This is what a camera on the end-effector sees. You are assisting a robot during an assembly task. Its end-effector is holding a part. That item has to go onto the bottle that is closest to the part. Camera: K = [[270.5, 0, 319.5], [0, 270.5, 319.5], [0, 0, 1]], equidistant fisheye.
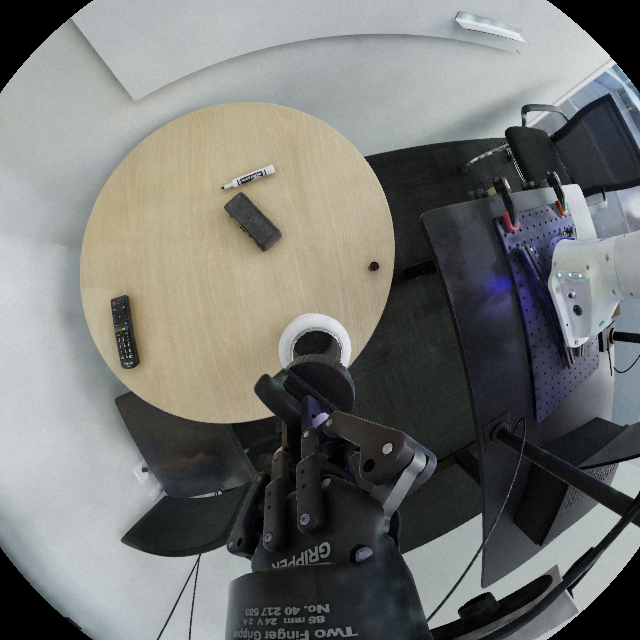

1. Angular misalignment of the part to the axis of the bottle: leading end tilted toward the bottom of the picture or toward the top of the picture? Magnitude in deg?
10 degrees up

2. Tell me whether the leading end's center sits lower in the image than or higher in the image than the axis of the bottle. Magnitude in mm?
22.3 mm lower

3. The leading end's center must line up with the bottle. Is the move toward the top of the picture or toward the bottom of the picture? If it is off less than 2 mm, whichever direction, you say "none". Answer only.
Up

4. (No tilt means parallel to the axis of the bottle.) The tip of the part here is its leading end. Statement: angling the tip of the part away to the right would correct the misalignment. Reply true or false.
false

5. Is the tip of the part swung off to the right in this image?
Yes.

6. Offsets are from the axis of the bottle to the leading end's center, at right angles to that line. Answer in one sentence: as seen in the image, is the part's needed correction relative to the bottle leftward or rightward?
Its needed correction is rightward.

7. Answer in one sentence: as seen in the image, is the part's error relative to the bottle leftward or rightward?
Its error is leftward.

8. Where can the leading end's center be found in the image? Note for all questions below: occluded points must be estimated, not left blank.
(316, 389)

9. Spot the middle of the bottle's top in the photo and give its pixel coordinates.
(316, 354)

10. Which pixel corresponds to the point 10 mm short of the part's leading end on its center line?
(315, 394)

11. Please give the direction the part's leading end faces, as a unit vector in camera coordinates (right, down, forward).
[0.10, -0.19, 0.98]

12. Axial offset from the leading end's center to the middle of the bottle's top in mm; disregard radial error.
Unclear when looking along the axis: probably 47 to 78 mm. A side view would settle it.

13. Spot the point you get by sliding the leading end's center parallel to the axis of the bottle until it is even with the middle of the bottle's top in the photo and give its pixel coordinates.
(313, 374)

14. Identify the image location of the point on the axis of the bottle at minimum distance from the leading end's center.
(320, 365)
